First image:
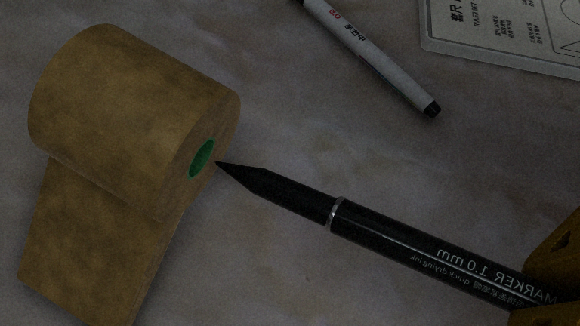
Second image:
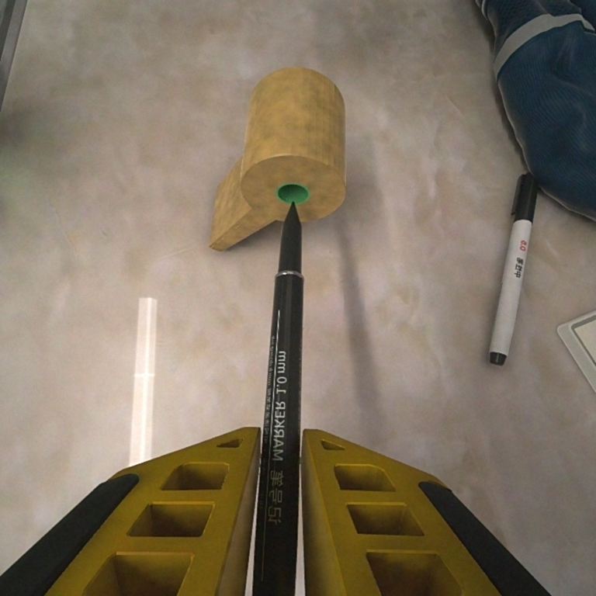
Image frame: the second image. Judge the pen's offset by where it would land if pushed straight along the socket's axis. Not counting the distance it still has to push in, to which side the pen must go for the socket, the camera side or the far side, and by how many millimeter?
To the far side, 1.5 mm.

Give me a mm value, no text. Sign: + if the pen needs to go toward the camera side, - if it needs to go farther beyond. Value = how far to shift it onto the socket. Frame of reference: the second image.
-1.5

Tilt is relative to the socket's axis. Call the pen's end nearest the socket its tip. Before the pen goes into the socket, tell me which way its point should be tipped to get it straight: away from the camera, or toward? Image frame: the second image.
Toward
